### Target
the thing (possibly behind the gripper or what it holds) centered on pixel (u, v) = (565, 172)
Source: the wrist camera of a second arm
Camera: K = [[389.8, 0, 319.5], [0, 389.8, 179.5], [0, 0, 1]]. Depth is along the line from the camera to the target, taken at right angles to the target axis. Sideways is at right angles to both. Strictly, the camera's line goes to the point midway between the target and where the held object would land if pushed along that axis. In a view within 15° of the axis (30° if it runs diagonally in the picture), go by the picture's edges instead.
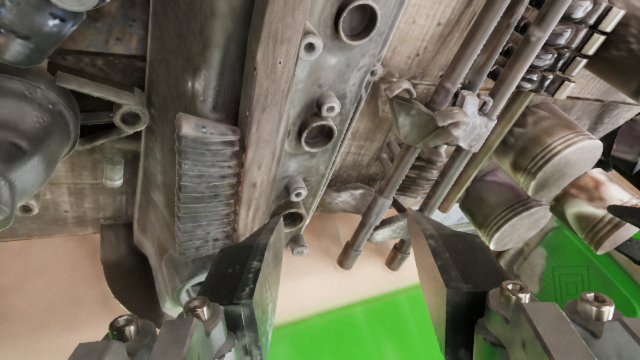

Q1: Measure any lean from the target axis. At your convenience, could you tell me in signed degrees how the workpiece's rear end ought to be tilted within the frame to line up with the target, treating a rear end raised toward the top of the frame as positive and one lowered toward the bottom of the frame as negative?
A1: -4°
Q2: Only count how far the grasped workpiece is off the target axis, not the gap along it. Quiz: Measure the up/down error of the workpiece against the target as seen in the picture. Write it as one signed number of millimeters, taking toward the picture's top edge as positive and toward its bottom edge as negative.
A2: -6 mm
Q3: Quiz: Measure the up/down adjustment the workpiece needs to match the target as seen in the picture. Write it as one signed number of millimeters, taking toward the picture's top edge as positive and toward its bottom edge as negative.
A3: +6 mm
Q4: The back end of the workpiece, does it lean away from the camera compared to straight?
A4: Yes
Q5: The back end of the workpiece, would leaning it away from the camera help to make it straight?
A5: No
